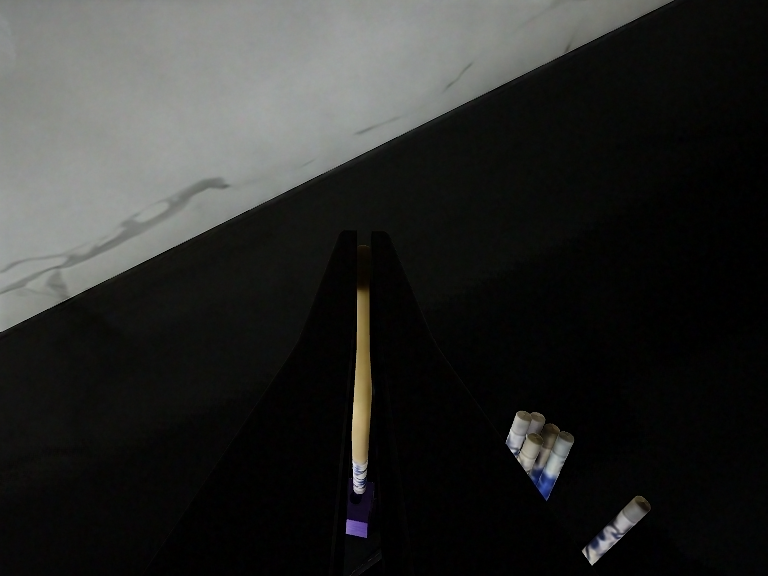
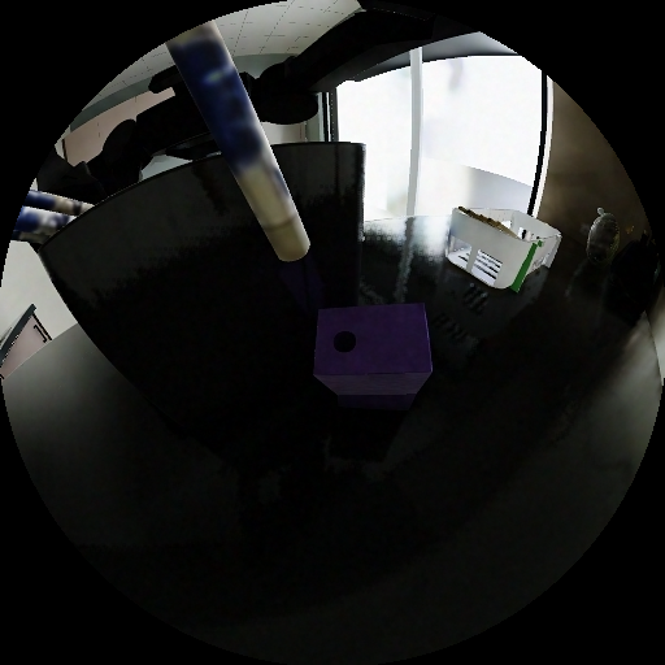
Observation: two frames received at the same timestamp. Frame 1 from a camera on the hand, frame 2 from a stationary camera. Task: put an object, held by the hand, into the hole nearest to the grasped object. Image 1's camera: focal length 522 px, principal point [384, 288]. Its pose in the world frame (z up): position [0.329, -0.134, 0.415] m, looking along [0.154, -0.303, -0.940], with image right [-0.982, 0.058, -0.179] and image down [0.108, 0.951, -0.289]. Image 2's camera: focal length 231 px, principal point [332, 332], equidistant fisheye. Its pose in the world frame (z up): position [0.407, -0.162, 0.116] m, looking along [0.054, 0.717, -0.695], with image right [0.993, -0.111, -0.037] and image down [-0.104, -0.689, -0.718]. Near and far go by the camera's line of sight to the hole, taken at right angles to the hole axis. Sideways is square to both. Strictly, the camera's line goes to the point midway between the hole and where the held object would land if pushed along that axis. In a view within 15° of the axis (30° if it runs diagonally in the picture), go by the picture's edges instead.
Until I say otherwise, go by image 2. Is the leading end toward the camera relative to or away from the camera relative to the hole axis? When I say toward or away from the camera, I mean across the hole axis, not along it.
away

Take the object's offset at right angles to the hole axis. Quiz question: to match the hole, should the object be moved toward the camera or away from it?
Toward it

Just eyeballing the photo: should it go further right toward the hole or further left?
It should go further right.

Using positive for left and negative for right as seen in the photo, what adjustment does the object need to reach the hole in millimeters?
-1.6 mm

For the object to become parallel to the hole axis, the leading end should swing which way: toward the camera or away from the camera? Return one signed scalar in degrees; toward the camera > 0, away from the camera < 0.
-5

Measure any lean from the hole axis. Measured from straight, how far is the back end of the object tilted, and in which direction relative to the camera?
5°, away from the camera
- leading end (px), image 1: [359, 487]
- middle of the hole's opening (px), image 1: [355, 497]
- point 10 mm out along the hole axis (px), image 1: [355, 493]
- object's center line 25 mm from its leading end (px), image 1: [359, 478]
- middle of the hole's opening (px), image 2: [344, 341]
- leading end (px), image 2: [295, 252]
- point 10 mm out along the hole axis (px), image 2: [339, 329]
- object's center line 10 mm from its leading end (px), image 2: [277, 214]
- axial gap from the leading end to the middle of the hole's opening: 39.9 mm
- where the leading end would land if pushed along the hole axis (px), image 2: [334, 330]
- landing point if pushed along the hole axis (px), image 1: [360, 505]

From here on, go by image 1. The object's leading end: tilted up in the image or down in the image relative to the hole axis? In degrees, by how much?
5° up

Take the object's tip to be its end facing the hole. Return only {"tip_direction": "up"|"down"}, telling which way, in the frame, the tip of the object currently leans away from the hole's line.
{"tip_direction": "up"}

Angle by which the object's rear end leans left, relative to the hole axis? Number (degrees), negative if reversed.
-1
